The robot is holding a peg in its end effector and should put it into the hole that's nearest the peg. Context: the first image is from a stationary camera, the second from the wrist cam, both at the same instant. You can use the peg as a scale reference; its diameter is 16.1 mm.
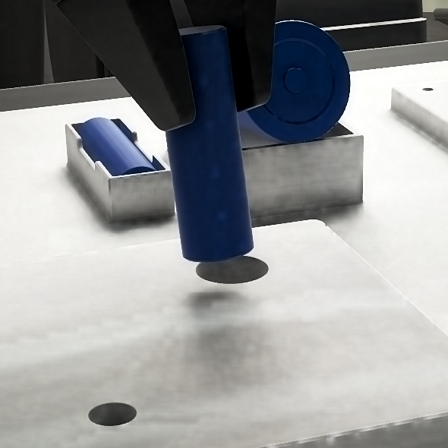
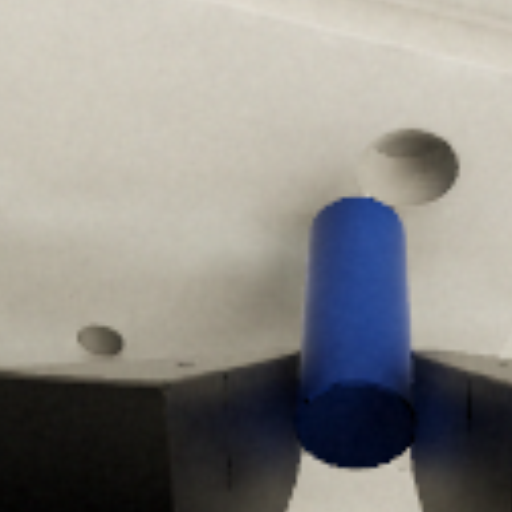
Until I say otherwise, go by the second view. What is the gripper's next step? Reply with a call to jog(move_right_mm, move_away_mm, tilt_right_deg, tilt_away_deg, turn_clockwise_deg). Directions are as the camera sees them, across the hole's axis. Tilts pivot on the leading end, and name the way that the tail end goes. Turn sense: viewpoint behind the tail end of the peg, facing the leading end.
jog(8.8, -7.2, 0, 10, 0)
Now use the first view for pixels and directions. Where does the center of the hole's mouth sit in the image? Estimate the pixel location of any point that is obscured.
(231, 268)
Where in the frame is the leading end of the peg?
(218, 253)
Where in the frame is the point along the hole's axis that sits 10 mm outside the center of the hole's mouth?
(230, 228)
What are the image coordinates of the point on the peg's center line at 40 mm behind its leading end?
(194, 73)
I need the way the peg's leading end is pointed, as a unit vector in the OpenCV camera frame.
[0.13, 0.94, 0.30]
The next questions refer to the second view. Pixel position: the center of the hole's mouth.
(408, 169)
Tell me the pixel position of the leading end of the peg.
(357, 236)
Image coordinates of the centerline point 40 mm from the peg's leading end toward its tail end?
(356, 386)
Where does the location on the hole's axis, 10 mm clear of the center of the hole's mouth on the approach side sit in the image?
(410, 208)
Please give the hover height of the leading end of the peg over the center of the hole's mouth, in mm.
8.5 mm
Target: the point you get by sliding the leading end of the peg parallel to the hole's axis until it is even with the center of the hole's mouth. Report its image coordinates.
(357, 203)
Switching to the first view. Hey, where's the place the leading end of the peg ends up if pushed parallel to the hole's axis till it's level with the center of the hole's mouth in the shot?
(219, 288)
